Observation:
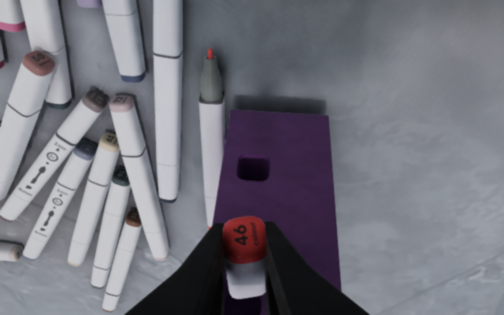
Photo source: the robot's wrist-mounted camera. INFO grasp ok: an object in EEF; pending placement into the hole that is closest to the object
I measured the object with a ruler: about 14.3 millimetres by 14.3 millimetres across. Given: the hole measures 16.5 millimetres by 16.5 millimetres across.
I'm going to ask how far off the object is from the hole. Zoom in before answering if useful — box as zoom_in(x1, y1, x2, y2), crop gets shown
zoom_in(170, 175, 310, 315)
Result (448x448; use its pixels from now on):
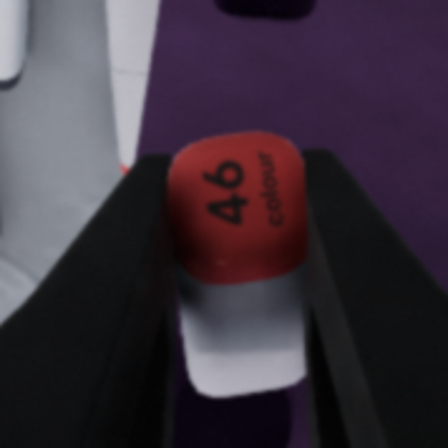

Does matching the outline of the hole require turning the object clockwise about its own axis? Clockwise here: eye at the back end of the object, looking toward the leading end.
Yes

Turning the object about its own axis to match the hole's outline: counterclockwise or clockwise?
Clockwise

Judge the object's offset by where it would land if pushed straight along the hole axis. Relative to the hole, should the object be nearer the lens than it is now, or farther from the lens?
Nearer

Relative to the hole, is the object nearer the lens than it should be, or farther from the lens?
Farther

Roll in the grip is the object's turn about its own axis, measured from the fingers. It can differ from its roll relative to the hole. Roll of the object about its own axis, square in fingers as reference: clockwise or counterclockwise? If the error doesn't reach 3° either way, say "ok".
Counterclockwise

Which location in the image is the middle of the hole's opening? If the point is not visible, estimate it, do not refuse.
[228, 390]

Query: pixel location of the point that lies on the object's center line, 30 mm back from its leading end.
[240, 225]

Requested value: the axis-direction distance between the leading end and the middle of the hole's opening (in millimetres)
14.1 mm

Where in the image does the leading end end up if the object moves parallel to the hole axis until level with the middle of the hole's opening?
[245, 368]
